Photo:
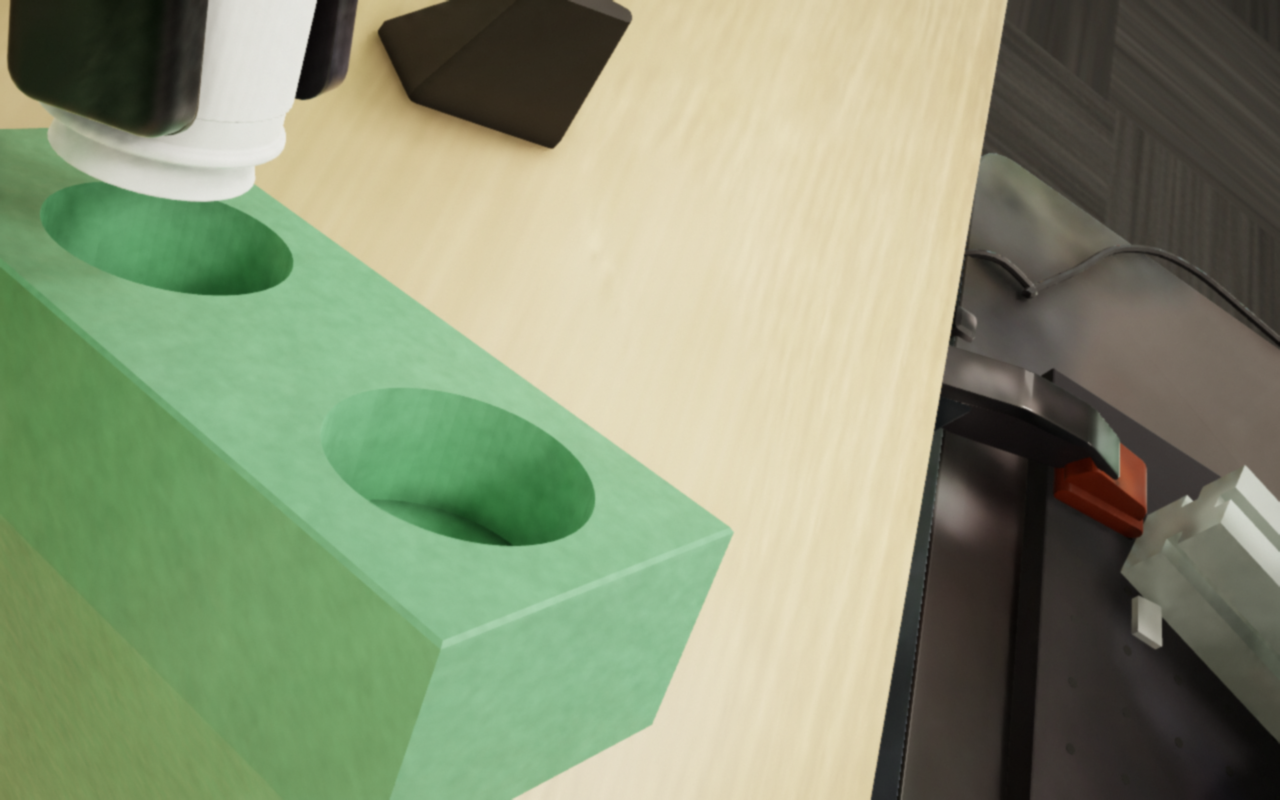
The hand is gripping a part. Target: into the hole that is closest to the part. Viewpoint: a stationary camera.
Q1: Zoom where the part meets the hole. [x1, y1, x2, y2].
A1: [0, 50, 480, 530]
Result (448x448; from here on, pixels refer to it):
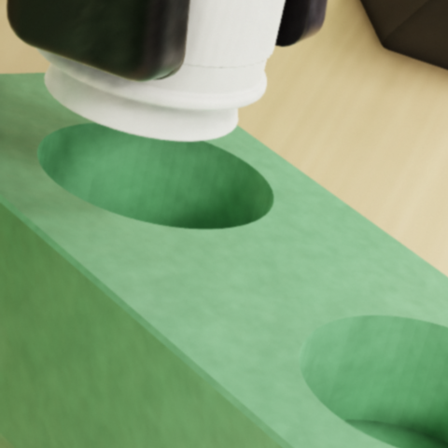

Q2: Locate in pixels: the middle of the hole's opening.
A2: [159, 173]

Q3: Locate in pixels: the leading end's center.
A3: [143, 99]

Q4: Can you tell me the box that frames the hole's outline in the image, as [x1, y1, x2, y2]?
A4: [37, 122, 273, 229]

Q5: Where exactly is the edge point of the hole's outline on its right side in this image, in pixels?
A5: [273, 199]

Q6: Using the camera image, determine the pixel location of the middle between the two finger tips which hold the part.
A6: [173, 46]

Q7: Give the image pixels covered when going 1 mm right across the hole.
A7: 7.1

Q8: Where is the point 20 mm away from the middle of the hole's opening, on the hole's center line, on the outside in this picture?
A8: [186, 46]

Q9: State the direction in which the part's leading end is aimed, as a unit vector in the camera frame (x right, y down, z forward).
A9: [-0.32, 0.85, 0.42]

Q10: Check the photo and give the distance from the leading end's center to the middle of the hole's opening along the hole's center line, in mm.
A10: 14.4 mm

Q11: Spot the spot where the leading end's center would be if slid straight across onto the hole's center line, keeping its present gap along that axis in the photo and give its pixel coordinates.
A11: [178, 83]

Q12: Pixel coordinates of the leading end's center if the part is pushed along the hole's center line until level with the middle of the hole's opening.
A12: [123, 193]

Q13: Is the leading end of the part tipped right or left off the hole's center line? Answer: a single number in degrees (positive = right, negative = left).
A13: 0

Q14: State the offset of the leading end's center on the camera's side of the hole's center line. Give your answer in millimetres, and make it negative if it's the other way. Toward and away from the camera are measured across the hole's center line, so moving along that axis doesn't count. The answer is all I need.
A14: 9.3
